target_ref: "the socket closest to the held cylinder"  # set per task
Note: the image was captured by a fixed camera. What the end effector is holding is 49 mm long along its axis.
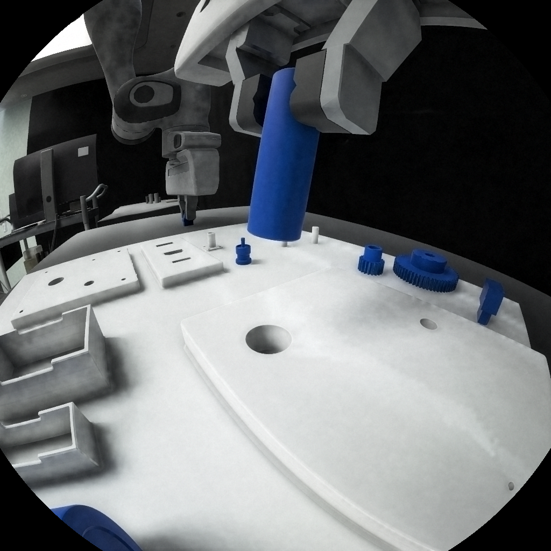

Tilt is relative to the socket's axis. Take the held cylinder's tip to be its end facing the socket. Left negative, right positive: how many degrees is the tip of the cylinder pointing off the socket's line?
-8.3°
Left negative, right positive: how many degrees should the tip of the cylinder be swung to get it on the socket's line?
8.3°
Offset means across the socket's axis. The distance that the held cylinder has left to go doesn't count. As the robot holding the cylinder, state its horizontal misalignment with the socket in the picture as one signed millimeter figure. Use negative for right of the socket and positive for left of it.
-1.3 mm
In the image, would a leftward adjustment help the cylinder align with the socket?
Yes
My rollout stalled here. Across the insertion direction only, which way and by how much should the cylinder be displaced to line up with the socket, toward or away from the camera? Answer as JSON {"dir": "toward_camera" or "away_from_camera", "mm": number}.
{"dir": "toward_camera", "mm": 1.5}
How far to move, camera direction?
1.5 mm toward the camera.
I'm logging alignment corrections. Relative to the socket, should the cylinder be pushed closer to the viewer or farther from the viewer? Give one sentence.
It should be pushed closer to the viewer.
